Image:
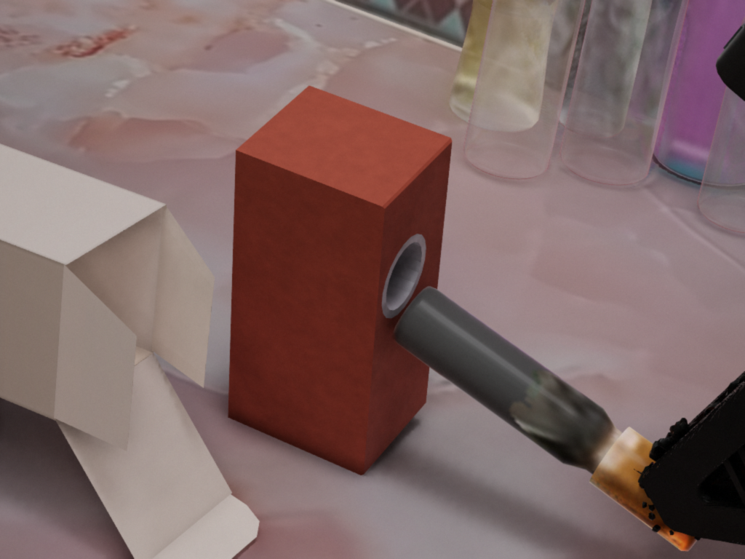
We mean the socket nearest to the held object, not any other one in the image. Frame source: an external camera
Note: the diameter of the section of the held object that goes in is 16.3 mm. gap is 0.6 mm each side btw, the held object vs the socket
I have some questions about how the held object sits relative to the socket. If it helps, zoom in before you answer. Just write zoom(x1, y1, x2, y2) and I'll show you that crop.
zoom(280, 150, 650, 520)
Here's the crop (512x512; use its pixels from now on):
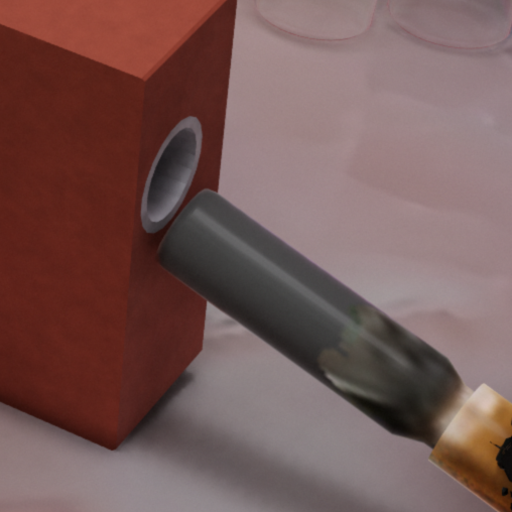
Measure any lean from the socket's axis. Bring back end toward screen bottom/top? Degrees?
Toward screen top, 14°
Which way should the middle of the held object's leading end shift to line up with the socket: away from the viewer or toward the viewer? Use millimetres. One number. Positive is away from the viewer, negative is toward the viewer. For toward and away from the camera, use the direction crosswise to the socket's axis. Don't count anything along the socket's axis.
-4
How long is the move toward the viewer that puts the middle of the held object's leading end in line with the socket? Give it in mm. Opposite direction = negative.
4
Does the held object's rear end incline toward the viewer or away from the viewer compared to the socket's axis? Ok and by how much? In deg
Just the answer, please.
away, 8 degrees
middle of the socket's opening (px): [171, 174]
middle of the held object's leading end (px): [181, 224]
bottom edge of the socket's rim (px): [152, 222]
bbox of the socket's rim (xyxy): [146, 128, 196, 221]
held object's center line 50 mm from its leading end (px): [412, 391]
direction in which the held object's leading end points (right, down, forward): [-0.79, -0.57, 0.21]
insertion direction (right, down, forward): [-0.87, -0.35, 0.36]
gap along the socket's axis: 4 mm
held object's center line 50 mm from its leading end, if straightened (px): [438, 328]
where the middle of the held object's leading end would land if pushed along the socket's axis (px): [163, 217]
